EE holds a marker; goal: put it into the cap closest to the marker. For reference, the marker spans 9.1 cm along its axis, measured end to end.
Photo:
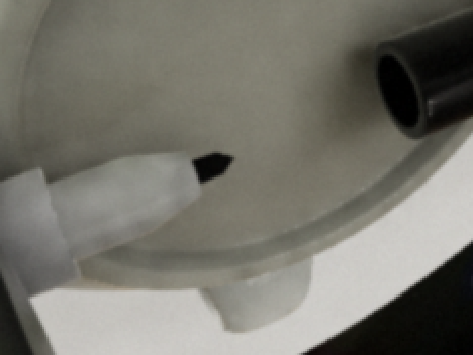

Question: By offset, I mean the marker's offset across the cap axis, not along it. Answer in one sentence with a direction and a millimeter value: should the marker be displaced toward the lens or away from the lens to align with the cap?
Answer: It should be displaced 2.5 mm away from the lens.
